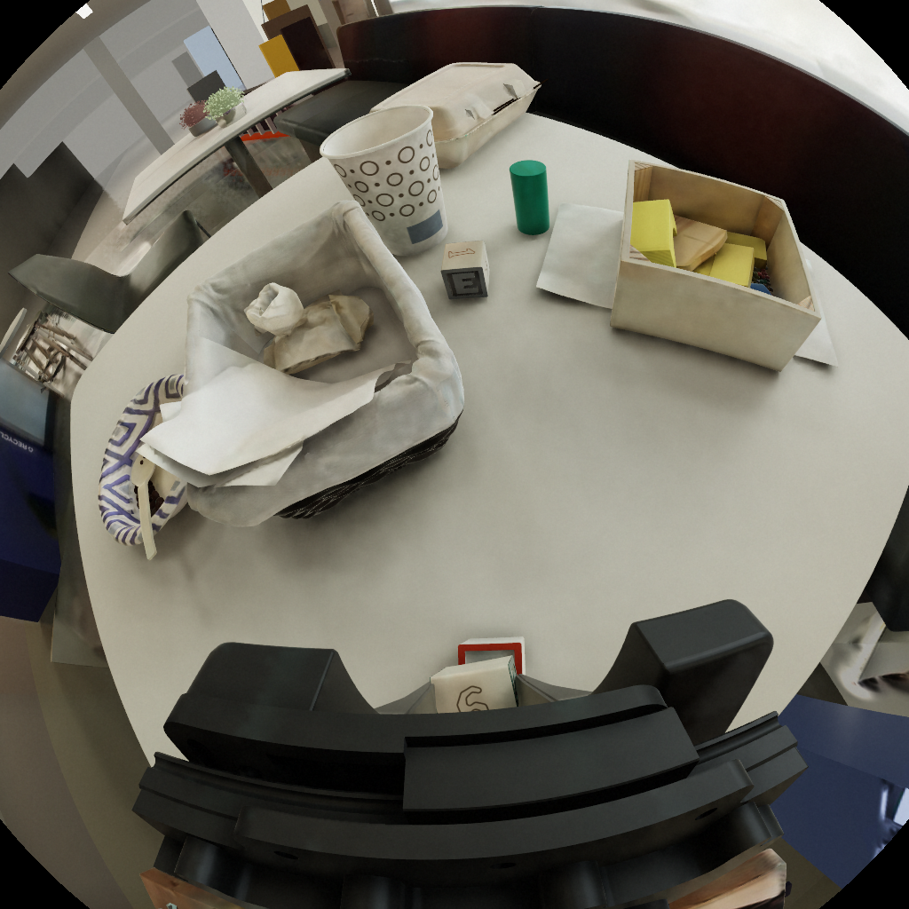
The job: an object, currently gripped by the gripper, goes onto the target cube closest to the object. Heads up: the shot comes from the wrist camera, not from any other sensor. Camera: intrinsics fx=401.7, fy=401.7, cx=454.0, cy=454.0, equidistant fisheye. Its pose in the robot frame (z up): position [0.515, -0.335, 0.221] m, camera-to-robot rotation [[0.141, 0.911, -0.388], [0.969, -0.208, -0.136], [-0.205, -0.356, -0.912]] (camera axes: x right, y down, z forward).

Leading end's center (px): (485, 692)
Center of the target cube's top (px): (490, 674)
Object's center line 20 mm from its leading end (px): (479, 702)
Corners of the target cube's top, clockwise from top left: (457, 644), (521, 642), (523, 703), (458, 704)
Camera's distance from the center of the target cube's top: 19.4 cm
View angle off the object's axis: 14.1°
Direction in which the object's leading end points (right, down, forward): [0.19, 0.36, 0.91]
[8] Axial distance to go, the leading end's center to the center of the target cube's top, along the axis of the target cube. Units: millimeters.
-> Hard to tell from nearly end-on: about 0 to 16 mm. A side view would help.
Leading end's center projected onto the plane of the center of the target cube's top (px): (488, 688)
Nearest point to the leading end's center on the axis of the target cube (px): (487, 677)
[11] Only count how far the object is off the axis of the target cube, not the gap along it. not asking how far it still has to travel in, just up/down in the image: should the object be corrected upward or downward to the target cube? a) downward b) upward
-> b
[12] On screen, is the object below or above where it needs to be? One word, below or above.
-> below
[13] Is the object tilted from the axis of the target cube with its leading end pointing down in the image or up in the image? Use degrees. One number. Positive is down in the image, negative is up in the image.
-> 0.3
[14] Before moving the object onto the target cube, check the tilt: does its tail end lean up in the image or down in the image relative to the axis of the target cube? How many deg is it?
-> 0.3° up
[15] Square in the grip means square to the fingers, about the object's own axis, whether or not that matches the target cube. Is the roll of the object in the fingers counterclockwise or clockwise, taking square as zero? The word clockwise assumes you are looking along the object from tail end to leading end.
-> Counterclockwise
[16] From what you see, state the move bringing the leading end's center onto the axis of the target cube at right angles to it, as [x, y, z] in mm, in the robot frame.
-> [-6.8, 1.8, 0.0]
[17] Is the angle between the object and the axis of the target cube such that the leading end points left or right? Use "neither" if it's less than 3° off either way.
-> neither
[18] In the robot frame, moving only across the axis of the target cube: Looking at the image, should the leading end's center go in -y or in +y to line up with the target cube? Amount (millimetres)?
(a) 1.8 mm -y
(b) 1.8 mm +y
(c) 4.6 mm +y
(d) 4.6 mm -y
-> b
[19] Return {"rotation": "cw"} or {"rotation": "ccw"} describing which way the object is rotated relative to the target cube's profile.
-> {"rotation": "ccw"}
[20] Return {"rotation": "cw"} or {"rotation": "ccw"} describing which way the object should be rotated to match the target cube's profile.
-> {"rotation": "cw"}
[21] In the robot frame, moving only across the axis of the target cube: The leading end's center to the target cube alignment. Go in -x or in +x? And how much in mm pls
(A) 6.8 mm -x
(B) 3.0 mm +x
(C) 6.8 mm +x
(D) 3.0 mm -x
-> A
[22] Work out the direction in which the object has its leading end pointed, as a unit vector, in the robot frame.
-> [0.00, -0.01, -1.00]
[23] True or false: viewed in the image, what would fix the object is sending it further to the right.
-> True
